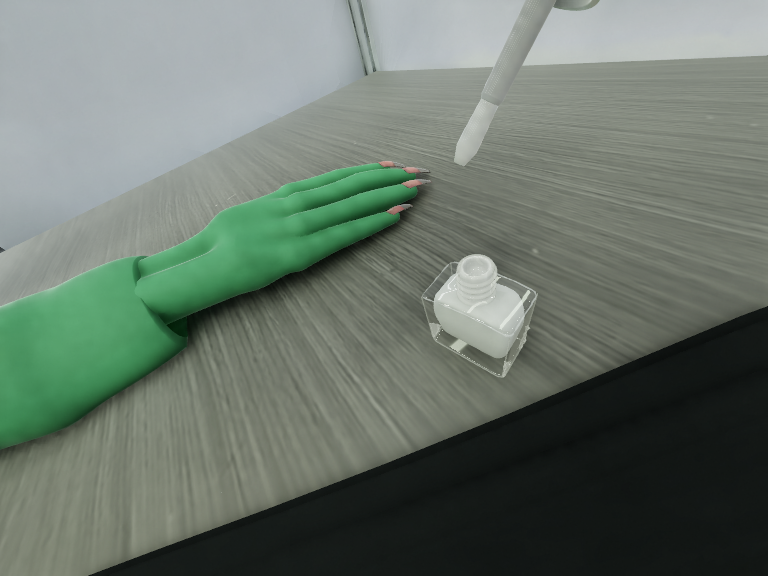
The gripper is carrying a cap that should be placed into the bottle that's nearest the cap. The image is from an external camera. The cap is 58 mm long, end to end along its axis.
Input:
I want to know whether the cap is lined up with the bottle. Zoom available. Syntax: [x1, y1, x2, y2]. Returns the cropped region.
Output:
[310, 0, 700, 390]
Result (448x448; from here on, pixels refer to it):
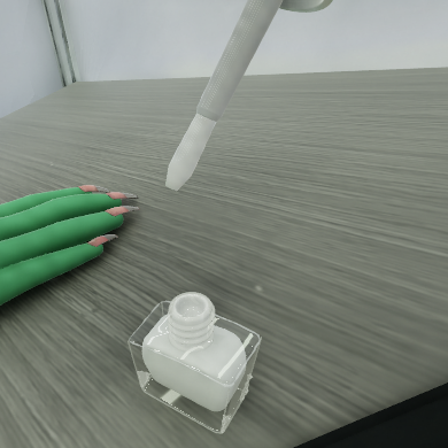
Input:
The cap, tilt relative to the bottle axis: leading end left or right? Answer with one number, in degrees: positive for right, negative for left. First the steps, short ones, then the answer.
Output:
Leading end at (171, 188)
20 mm back along its center line: (239, 50)
If it were straight, that would be at (163, 45)
The difference has a component of 82.2 px right
At about 7.84 px/mm, that's 82.2 / 7.84 = 10.5 mm
Its top leans asin(10.5 / 20) = 32° that way, so its leading end points left
Final answer: -32
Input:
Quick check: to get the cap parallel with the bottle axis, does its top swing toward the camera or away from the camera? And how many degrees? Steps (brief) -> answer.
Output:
If it were straight, the cap would be seen about 64° from end-on
It's seen about 82° from end-on
Its top leans 82 - 64 = 18° away from the camera, so its leading end points toward the camera
Final answer: 18 degrees toward
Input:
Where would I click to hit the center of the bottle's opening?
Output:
(190, 305)
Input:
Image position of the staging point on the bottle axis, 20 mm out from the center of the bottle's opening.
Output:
(189, 237)
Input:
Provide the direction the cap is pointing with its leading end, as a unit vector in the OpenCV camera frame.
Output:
[-0.34, 0.74, 0.59]
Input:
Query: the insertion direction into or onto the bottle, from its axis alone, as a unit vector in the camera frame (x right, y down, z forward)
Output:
[0.25, 0.64, 0.72]
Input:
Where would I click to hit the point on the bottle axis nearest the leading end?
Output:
(188, 184)
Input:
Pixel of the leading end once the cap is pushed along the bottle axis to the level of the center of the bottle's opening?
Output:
(177, 306)
